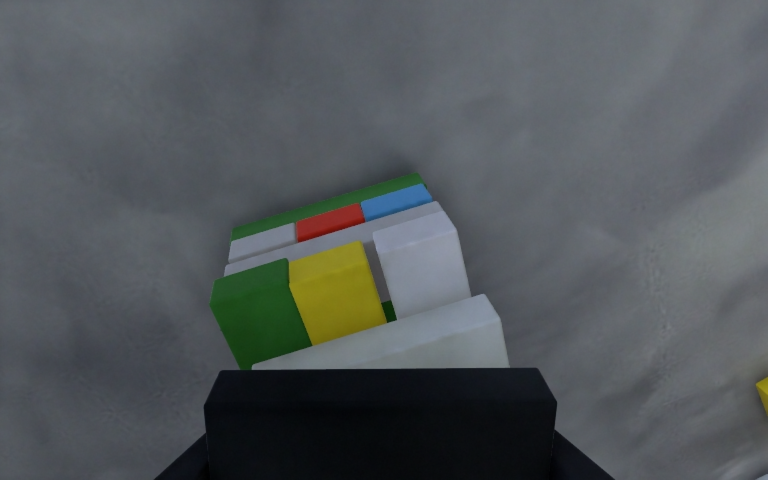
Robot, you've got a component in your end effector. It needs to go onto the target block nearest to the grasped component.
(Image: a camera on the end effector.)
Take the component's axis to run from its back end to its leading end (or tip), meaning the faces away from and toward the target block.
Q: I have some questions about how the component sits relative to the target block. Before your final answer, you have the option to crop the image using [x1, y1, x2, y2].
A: [270, 50, 700, 480]
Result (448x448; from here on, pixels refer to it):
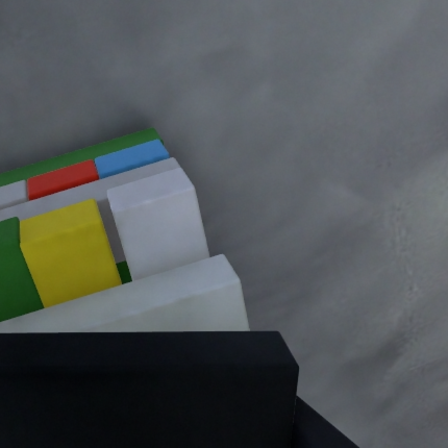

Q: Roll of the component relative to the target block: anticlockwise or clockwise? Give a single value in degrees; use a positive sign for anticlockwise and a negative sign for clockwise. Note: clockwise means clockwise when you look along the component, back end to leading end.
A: -16

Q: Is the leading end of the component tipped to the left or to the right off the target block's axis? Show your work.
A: Leading end at (114, 376)
10 mm back along its center line: (116, 417)
If it were straight, that would be at (125, 424)
The difference has a component of 7.6 px to the left
At about 7.06 px/mm, that's 7.6 / 7.06 = 1.1 mm
Its back end leans asin(1.1 / 10) = 6° that way, so its leading end points to the right
Answer: right

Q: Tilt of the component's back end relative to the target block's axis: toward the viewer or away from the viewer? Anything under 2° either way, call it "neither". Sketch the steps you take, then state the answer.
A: Leading end at (114, 376)
10 mm back along its center line: (116, 417)
If it were straight, that would be at (125, 424)
The difference has a component of 8.1 px toward the viewer
At about 5.13 px/mm, that's 8.1 / 5.13 = 1.6 mm
Its back end leans asin(1.6 / 10) = 9° that way, so its leading end points away from the viewer
Answer: toward

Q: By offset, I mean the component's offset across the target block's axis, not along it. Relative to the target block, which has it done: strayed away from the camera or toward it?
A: away

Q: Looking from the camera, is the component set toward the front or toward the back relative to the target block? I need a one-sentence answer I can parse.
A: It is set toward the back.

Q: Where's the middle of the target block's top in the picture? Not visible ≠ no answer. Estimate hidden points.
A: (72, 265)

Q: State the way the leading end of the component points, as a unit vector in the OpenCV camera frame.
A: [-0.03, -0.30, 0.95]

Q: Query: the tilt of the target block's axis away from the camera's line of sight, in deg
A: 32°

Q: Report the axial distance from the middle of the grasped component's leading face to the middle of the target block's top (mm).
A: 27.6 mm

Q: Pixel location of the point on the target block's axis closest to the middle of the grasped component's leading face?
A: (89, 359)

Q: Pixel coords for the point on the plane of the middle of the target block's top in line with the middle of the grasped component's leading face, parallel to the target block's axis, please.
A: (92, 280)
